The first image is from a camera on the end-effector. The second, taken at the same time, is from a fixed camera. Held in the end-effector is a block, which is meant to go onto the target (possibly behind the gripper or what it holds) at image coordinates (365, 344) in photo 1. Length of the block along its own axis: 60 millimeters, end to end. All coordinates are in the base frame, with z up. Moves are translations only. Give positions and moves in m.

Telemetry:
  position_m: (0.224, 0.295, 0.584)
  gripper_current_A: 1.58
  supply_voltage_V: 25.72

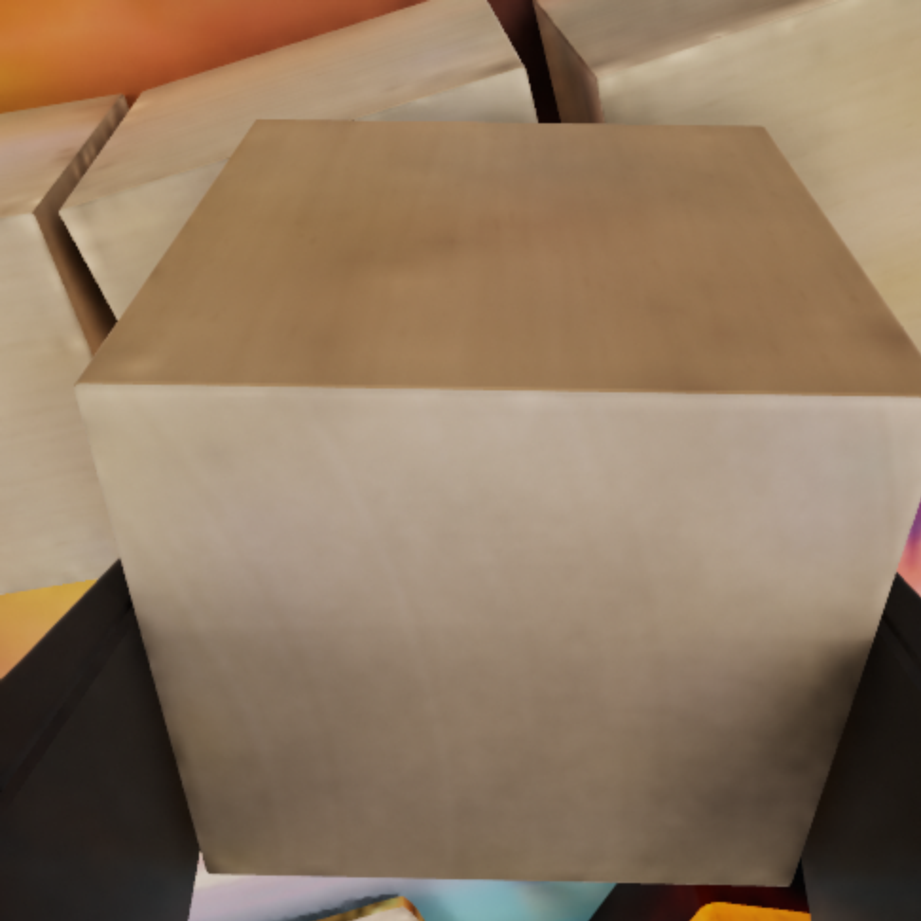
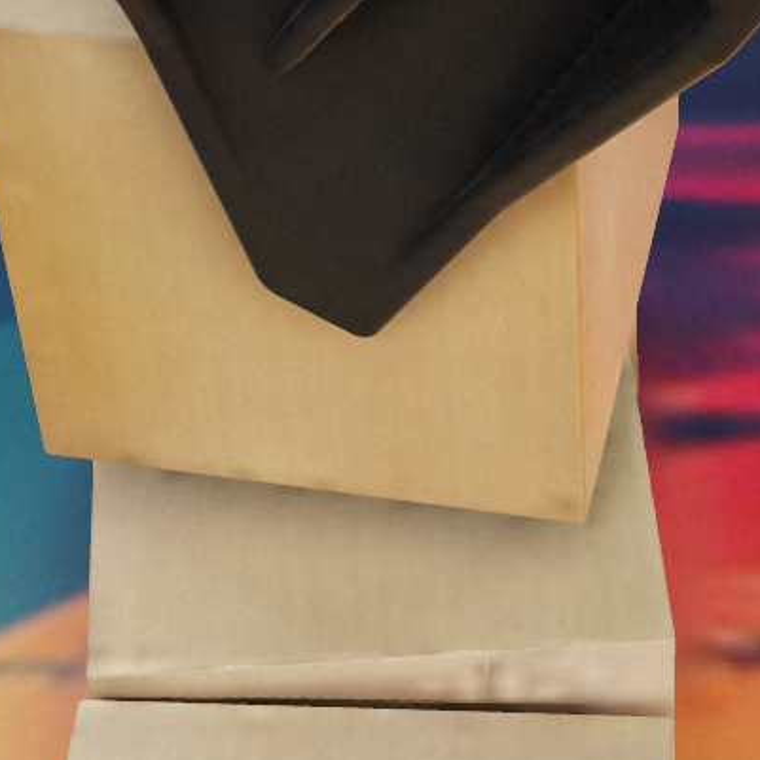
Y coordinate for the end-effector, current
0.295

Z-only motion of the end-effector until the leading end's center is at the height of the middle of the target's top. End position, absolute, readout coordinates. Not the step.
(0.224, 0.295, 0.577)

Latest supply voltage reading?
25.72 V

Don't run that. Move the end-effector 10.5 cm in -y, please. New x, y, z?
(0.224, 0.190, 0.584)
